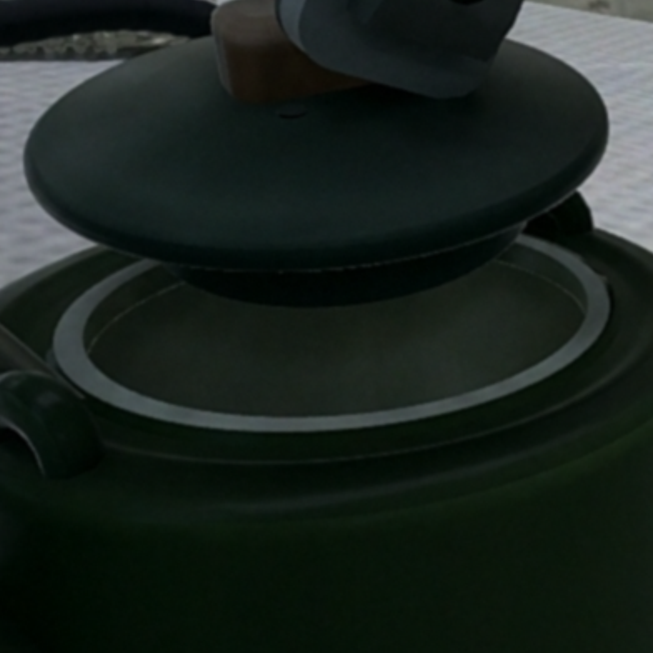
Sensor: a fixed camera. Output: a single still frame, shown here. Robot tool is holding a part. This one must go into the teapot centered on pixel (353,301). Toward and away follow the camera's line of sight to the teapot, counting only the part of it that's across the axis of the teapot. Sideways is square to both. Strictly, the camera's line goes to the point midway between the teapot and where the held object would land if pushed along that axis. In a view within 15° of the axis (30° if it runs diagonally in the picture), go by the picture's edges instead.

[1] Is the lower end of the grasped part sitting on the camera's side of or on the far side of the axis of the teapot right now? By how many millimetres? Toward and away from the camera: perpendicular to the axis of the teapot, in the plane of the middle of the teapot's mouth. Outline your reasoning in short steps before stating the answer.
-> Leading end at x=350, y=212, teapot at x=353, y=301
Gap along the axis ≈ 8.4 mm
Pushed straight in, it lands at x=354, y=276
Its miss has a component of 24.9 px away from the camera
Scale that way ≈ 3.24 px/mm
Offset = 24.9 / 3.24 = 7.7 mm
Answer: Far side, 7.7 mm
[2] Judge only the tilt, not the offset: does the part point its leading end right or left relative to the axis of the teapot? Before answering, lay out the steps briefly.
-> Leading end at x=350, y=212
10 mm back along its center line: x=341, y=137
If it were straight, that would be at x=346, y=132
The difference has a component of 5.5 px left
At about 9.24 px/mm, that's 5.5 / 9.24 = 0.6 mm
Its back end leans asin(0.6 / 10) = 3° that way, so its leading end points right
Answer: Right
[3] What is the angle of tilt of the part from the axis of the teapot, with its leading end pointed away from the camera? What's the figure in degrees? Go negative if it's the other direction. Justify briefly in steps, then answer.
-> If it were straight, the part would be seen about 71° from end-on
It's seen about 61° from end-on
Its back end leans 71 - 61 = 10° towards the camera, so its leading end points away from the camera
Answer: +10
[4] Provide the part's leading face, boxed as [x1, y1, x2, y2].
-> [152, 137, 530, 309]
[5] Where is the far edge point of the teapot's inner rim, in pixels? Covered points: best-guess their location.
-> x=349, y=223
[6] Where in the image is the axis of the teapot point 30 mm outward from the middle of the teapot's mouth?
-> x=340, y=48
